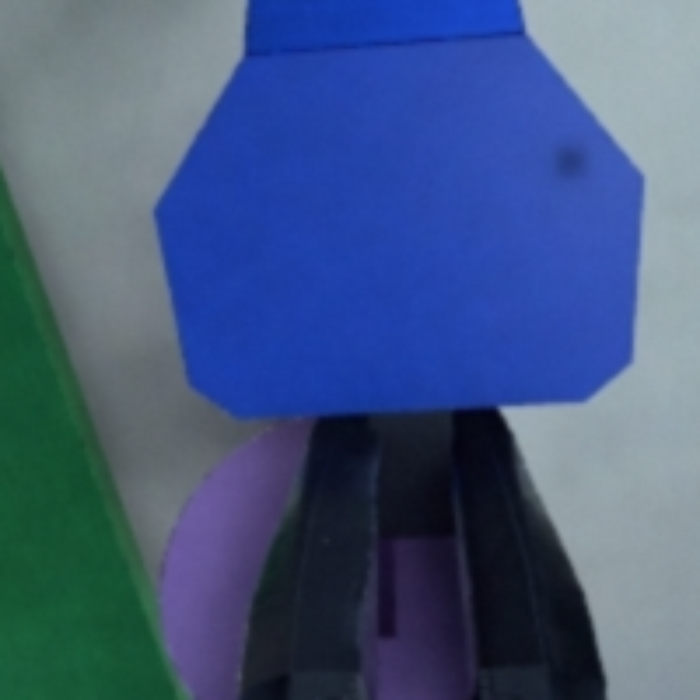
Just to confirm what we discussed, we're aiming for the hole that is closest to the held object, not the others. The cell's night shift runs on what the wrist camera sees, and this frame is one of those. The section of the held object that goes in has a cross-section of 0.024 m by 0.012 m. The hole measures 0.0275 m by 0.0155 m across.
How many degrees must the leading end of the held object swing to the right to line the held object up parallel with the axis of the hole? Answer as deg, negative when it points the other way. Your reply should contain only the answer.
1

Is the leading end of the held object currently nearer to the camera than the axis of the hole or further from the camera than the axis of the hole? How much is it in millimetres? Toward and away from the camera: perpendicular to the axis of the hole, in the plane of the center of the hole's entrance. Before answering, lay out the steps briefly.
Leading end at [415, 486], hole at [346, 555]
Gap along the axis ≈ 6.8 mm
Pushed straight in, it lands at [417, 509]
Its miss has a component of 37.1 px further from the camera
Scale that way ≈ 5.4 px/mm
Offset = 37.1 / 5.4 = 6.9 mm
Answer: further, 6.9 mm

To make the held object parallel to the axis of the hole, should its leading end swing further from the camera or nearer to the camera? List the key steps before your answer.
Leading end at [415, 486]
50 mm back along its center line: [395, 202]
If it were straight, that would be at [398, 257]
The difference has a component of 65.7 px further from the camera
At about 4.79 px/mm, that's 65.7 / 4.79 = 13.7 mm
Its rear end leans asin(13.7 / 50) = 16° that way, so its leading end points nearer to the camera
Answer: further

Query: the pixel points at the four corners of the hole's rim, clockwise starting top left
[304, 485], [392, 481], [396, 638], [294, 640]

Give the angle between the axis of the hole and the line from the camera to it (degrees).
30°

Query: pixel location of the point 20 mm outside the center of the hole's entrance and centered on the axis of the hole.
[333, 485]
